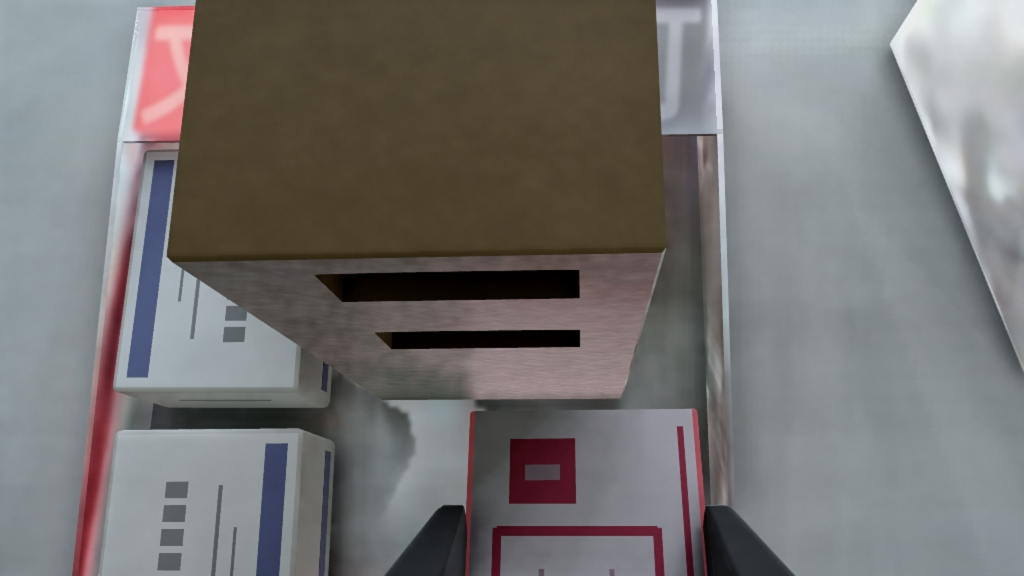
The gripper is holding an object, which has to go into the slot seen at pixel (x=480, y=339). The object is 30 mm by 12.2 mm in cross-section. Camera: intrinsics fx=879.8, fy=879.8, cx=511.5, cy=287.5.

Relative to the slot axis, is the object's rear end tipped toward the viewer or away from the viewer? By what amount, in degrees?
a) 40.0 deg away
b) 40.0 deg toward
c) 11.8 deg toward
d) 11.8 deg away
c

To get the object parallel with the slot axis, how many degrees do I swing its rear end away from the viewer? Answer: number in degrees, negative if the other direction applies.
11.8

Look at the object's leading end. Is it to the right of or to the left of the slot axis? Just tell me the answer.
right

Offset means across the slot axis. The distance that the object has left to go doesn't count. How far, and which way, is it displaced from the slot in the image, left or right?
14.9 mm right

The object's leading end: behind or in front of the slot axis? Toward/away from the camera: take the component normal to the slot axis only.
in front

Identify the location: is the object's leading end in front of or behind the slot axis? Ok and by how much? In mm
11.0 mm in front

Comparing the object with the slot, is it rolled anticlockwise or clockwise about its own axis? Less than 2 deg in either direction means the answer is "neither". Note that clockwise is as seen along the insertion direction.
neither

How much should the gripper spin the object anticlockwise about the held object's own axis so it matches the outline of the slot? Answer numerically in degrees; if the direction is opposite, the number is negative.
-0.6
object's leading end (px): x=582, y=423
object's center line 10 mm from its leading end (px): x=584, y=495
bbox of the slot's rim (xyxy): [373, 329, 580, 349]
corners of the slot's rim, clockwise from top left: x=373, y=331, x=580, y=329, x=580, y=347, x=391, y=349
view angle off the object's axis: 71.5 deg
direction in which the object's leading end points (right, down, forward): [0.02, -0.89, 0.46]
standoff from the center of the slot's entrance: 14.2 mm
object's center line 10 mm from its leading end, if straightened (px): x=584, y=497
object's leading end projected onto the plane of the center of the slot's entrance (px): x=581, y=323
